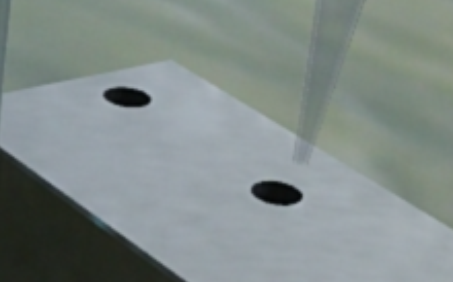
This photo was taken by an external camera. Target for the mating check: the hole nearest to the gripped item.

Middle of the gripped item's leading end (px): [299, 163]
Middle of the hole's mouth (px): [276, 193]
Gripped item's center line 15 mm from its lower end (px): [326, 55]
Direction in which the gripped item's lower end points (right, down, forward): [-0.22, 0.87, 0.43]
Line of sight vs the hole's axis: 63 degrees
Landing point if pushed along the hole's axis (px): [290, 216]
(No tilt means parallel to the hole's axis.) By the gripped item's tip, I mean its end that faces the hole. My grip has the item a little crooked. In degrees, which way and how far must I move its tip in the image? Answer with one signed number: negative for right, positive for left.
-4°
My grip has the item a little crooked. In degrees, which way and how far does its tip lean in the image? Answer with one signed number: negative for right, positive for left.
4°
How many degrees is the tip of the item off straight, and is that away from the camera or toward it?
4°, toward the camera
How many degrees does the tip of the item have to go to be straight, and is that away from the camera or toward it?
4°, away from the camera
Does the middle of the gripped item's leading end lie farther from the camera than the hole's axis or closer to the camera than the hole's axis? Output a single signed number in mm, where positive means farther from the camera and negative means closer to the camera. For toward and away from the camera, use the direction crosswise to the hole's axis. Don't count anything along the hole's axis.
-6
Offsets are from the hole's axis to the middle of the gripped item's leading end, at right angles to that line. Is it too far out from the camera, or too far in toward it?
Too far in toward the camera, 6 mm.
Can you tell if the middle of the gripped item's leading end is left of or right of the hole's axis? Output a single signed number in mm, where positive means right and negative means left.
2
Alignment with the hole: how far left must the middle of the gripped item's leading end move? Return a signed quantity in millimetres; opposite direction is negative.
2
